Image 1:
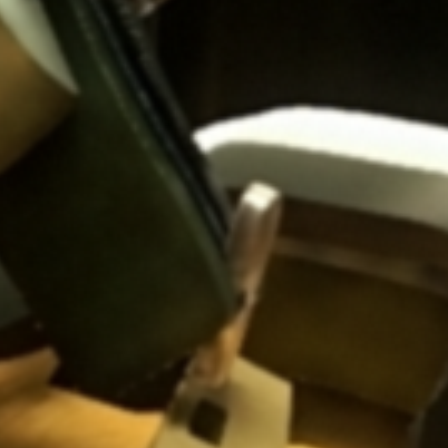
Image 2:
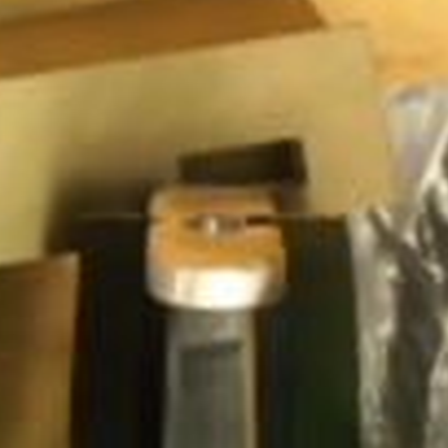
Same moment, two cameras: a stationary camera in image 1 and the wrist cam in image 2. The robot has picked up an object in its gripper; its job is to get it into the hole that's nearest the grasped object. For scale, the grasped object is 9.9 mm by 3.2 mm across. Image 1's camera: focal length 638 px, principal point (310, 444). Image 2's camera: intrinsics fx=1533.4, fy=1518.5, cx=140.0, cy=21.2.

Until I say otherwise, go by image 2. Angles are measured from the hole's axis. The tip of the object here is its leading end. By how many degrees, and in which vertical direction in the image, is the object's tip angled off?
11° up
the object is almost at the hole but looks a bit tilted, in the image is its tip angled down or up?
its tip is angled up.
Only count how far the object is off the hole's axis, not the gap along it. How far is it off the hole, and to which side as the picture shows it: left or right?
3.0 mm to the left
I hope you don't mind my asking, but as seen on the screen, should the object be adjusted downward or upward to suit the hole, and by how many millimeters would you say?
Upward, 2.6 mm
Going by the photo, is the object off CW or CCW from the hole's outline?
It's off 10° CW.
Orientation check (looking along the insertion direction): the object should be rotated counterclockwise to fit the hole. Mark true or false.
True
